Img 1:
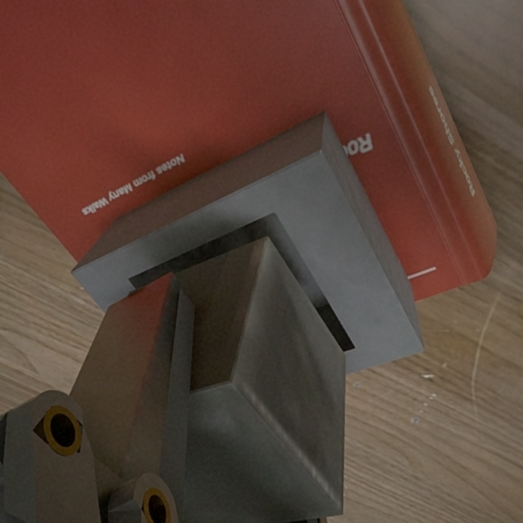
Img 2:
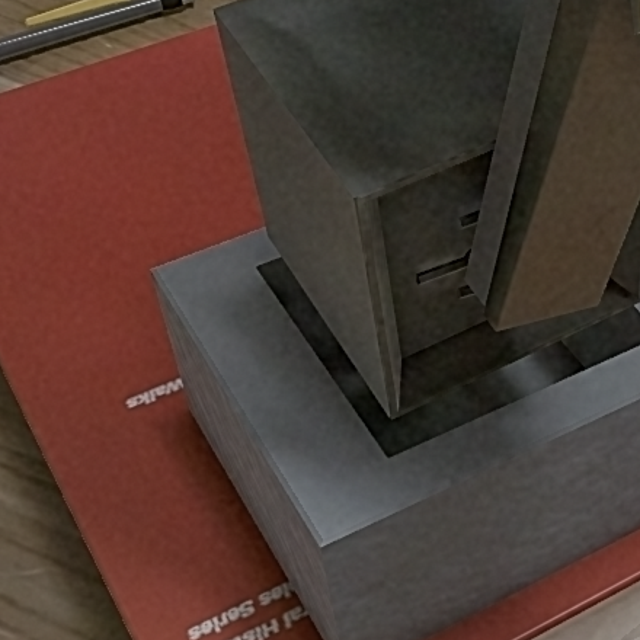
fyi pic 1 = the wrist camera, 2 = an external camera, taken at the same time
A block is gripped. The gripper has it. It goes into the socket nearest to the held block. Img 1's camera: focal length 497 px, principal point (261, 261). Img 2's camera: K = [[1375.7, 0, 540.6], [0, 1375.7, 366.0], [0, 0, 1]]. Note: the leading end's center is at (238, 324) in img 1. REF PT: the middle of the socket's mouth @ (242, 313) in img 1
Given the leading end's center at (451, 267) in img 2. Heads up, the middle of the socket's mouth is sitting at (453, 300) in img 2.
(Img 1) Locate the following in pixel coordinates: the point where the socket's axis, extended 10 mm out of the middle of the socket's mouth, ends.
(237, 332)
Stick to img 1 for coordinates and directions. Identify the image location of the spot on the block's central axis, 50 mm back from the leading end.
(202, 458)
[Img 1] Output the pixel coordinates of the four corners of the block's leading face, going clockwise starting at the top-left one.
(128, 291), (267, 235), (346, 356), (216, 391)
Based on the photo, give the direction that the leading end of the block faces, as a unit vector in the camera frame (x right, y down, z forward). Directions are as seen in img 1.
[0.15, -0.59, 0.79]
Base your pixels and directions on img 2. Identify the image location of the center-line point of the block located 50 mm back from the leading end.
(431, 60)
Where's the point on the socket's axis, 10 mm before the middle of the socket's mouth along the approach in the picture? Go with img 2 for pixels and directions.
(450, 262)
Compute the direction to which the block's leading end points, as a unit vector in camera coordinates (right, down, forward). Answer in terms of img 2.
[0.02, 0.63, 0.78]
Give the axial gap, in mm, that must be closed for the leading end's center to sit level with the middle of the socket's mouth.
7.5 mm
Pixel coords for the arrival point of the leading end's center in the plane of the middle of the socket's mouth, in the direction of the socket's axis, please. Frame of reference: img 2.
(453, 295)
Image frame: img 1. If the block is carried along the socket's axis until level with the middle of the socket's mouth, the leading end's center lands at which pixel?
(242, 310)
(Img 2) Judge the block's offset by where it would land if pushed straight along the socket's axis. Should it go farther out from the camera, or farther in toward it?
Farther in toward the camera, 1.3 mm.
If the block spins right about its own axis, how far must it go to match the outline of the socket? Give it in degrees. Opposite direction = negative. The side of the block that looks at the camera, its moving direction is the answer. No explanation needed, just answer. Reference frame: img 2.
0.3
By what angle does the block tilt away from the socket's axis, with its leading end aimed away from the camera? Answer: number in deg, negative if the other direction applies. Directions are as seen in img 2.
4.6
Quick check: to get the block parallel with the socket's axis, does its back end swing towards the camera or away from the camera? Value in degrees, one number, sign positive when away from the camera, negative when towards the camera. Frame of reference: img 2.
4.6
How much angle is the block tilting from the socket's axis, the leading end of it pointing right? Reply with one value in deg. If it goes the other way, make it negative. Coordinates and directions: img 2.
1.1
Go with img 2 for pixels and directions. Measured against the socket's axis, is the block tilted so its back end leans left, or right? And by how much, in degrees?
left, 1.1°
